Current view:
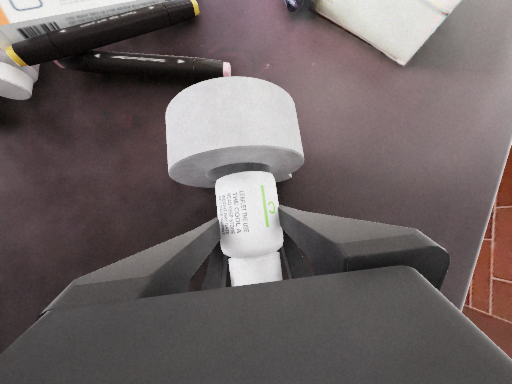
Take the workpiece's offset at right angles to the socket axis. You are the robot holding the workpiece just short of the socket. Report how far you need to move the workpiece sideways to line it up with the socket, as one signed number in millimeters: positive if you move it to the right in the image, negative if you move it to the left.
-2.9 mm
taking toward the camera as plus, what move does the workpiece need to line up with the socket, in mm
-6.9 mm
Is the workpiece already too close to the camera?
Yes
